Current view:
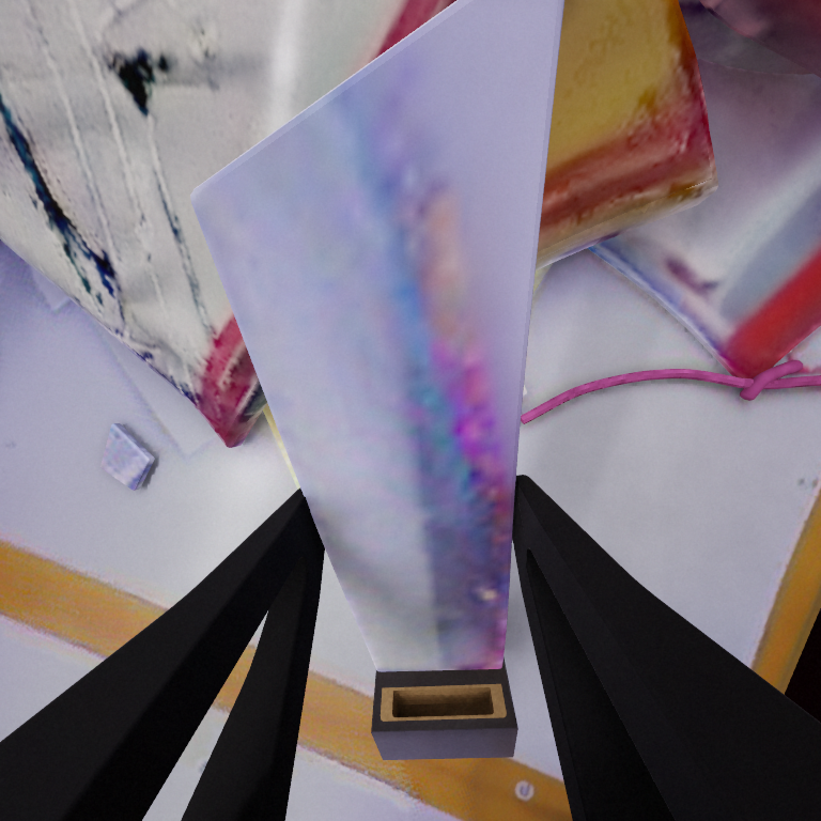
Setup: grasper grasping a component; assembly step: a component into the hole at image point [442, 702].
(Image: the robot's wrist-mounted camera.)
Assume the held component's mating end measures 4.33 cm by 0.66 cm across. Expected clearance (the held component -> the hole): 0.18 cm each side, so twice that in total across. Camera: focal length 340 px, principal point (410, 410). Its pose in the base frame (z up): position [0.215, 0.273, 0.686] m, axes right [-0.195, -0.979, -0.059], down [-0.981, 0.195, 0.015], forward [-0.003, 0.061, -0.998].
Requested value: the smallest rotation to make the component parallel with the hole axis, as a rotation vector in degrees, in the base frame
[0, 0, 1]

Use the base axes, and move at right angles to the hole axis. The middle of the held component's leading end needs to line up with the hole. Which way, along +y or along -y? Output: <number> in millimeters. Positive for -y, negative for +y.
-1

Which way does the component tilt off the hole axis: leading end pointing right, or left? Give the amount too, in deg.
Left, 0.7 degrees

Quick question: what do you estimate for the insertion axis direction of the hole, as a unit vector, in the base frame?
[-0.86, 0.10, -0.50]

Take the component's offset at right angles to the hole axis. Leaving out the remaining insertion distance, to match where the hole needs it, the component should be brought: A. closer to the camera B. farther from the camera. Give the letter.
B
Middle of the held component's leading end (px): (438, 660)
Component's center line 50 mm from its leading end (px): (430, 572)
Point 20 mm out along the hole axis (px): (439, 683)
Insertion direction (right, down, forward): [0.10, 0.85, 0.51]
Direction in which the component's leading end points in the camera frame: [0.09, 0.85, 0.52]
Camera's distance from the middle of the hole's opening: 21.2 cm
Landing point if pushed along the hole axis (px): (447, 733)
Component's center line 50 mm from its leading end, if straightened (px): (427, 571)
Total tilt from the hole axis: 0.8 degrees
